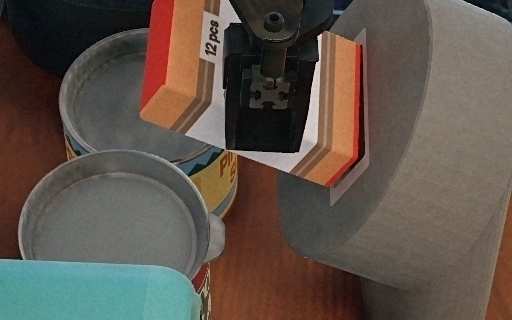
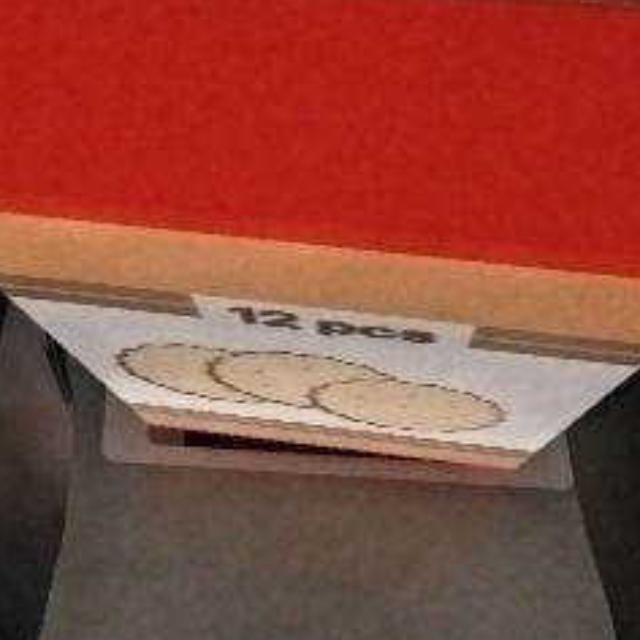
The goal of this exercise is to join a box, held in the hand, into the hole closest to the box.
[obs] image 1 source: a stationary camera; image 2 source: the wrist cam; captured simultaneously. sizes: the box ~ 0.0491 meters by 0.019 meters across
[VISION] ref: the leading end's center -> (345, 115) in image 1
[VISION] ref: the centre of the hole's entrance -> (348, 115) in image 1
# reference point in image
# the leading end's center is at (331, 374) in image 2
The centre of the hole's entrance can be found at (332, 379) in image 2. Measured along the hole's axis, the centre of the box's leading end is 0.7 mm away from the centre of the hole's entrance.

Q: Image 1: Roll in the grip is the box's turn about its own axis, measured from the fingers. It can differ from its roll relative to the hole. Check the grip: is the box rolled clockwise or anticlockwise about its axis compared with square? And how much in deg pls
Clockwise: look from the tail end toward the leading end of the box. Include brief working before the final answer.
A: Across its leading end, its midline runs from (344, 175) to (347, 58)
Square in the fingers, that would run from (350, 168) to (341, 65)
So it's rolled about 9° clockwise
=> clockwise, 9°
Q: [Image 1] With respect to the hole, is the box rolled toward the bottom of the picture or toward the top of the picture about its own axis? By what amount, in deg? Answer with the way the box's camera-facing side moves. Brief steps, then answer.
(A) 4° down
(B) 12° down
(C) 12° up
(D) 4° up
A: Across its leading end, its midline runs from (344, 175) to (347, 58)
Matched to the hole, that would run from (346, 173) to (345, 61)
So it's rolled about 4° toward the bottom of the picture
=> A
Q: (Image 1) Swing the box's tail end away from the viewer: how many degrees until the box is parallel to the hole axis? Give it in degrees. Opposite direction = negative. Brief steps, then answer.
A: If it were straight, the box would be seen about 66° from end-on
It's seen about 66° from end-on
Its tail end leans 66 - 66 = 0°
=> 0
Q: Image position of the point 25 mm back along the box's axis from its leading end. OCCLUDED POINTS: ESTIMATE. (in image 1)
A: (281, 90)
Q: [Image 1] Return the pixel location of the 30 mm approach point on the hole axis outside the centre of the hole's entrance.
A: (270, 86)
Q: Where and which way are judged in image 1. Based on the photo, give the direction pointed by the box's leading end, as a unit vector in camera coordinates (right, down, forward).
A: [0.87, 0.32, 0.38]
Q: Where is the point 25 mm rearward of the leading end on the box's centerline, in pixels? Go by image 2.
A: (327, 320)
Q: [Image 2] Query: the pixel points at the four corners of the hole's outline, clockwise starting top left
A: (157, 299), (520, 316), (524, 467), (138, 443)
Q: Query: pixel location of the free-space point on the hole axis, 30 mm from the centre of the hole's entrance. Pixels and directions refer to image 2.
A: (327, 310)
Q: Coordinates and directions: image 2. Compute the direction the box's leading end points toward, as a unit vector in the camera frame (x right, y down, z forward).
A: [0.05, 0.39, 0.92]
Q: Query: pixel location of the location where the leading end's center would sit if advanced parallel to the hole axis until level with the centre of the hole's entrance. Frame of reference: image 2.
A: (331, 375)
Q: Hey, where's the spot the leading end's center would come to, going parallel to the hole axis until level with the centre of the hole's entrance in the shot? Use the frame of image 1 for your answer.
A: (347, 116)
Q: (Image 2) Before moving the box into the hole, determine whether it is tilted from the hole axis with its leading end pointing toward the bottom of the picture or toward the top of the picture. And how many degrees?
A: 0°
